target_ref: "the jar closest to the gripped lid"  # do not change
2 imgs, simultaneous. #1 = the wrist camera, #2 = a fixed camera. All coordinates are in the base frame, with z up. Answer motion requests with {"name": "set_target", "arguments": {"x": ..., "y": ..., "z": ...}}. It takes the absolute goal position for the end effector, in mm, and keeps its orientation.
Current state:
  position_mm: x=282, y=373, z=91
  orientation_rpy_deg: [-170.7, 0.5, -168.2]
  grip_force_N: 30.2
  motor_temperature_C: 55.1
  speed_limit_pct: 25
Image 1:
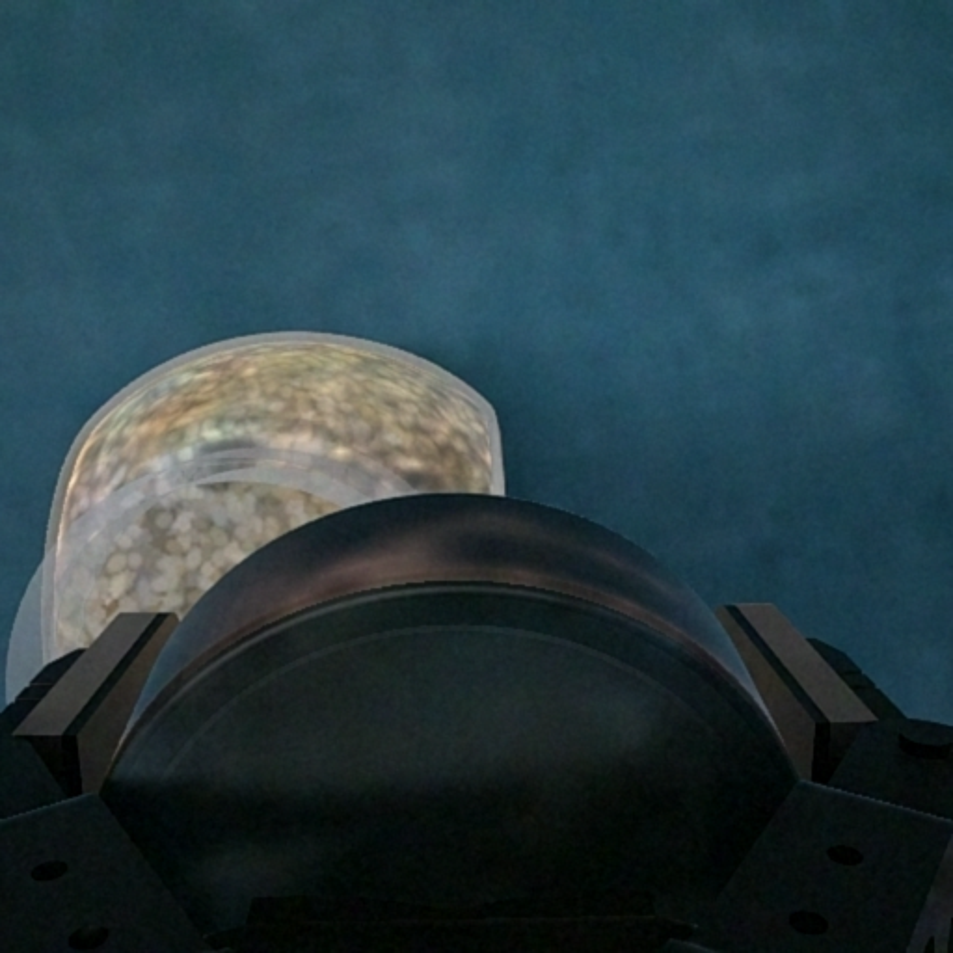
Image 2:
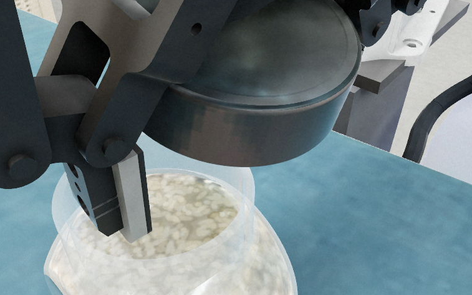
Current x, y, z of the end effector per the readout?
x=282, y=373, z=91
